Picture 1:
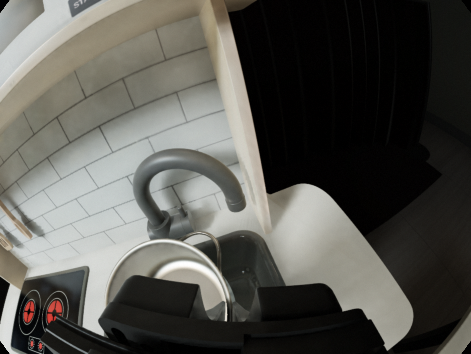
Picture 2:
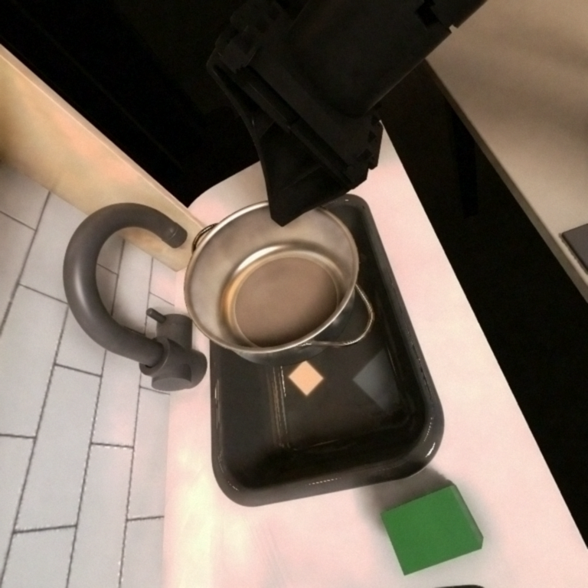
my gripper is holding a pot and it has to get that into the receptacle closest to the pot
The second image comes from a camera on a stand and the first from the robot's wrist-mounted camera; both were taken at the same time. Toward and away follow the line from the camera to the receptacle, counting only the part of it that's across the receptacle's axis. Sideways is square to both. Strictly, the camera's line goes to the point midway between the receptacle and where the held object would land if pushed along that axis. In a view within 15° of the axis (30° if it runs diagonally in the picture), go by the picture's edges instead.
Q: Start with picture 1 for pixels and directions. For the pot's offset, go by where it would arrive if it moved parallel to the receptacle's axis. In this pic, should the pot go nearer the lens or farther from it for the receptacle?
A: Farther
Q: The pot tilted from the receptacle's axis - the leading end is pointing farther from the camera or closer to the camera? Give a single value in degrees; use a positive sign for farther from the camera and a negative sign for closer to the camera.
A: 8
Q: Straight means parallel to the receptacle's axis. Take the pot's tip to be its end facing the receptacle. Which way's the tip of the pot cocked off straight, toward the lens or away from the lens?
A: Away
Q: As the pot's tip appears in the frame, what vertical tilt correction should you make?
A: Tip tilted down
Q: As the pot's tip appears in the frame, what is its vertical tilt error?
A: Tip tilted up
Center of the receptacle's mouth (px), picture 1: [179, 312]
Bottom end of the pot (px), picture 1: [183, 308]
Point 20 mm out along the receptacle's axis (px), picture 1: [170, 308]
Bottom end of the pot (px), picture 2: [284, 301]
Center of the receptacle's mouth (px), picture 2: [295, 327]
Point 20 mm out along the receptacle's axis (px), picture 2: [284, 318]
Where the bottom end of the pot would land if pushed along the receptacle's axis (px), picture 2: [296, 311]
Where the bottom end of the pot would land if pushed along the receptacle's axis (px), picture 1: [191, 312]
